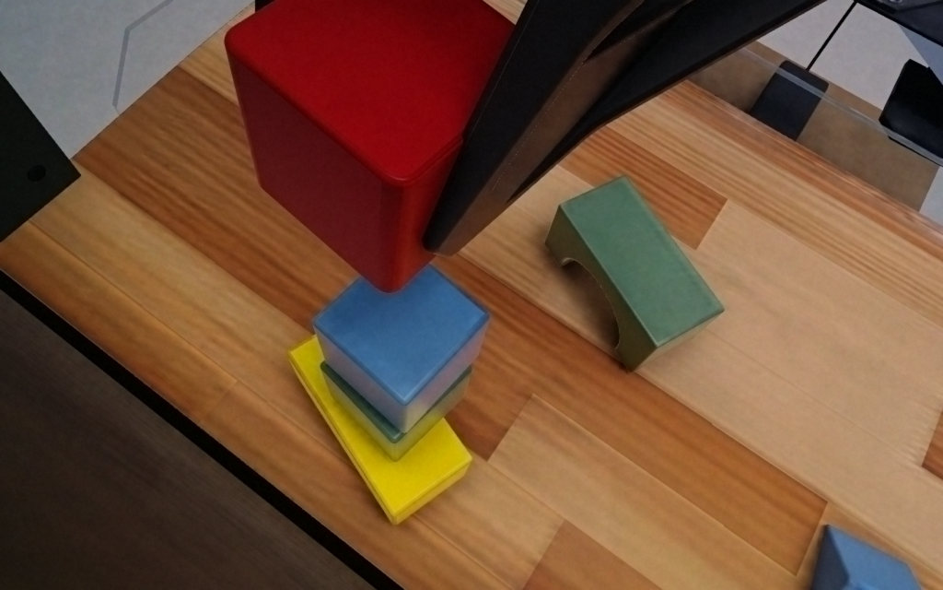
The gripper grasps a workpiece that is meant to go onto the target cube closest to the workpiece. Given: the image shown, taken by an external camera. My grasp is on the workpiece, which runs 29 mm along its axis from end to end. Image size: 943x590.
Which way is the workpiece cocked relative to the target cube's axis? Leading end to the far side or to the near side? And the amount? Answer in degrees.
0°
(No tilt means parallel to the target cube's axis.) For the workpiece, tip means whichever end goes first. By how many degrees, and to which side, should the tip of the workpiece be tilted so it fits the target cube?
4° to the right
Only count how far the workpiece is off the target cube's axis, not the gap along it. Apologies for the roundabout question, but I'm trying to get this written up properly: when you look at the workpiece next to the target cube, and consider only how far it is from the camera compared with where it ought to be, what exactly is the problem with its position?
It's too far from the camera
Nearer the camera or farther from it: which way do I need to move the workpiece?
Nearer the camera.
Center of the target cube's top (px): x=402, y=317
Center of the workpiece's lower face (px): x=385, y=183
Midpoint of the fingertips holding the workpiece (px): x=359, y=187
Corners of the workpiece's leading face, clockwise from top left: x=249, y=180, x=381, y=81, x=511, y=186, x=389, y=302
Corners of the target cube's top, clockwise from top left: x=309, y=320, x=399, y=236, x=492, y=313, x=405, y=406
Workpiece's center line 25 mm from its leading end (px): x=392, y=71
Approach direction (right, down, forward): [-0.09, 0.41, 0.91]
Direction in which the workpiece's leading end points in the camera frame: [-0.16, 0.41, 0.90]
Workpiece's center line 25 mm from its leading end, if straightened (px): x=379, y=71
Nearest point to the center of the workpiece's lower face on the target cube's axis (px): x=401, y=202
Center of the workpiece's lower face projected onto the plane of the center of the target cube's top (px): x=390, y=302
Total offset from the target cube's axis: 4.3 mm
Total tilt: 4°
